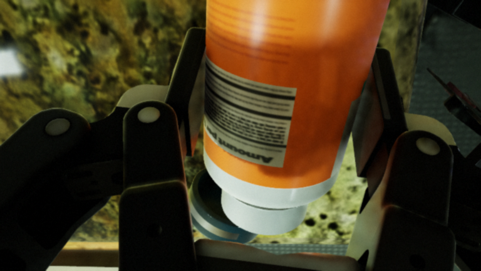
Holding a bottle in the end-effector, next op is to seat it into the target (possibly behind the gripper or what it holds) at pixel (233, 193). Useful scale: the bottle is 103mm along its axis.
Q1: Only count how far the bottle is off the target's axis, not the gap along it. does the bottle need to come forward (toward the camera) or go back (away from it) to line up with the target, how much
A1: back, 17 mm

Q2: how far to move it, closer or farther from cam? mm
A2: farther, 17 mm

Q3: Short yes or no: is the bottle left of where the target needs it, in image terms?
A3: No

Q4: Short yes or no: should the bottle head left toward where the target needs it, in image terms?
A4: Yes

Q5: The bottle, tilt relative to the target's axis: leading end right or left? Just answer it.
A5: Right

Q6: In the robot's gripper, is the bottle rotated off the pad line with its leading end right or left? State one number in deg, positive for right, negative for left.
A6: 0
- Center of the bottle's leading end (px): (263, 201)
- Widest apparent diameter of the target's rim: 74 px
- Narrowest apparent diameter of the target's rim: 48 px
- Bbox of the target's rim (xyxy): [197, 168, 266, 222]
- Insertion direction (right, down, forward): [-0.35, 0.78, 0.52]
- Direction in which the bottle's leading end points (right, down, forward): [-0.08, 0.84, 0.54]
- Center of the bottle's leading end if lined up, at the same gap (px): (246, 165)
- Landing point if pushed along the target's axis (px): (247, 230)
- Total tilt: 16 degrees
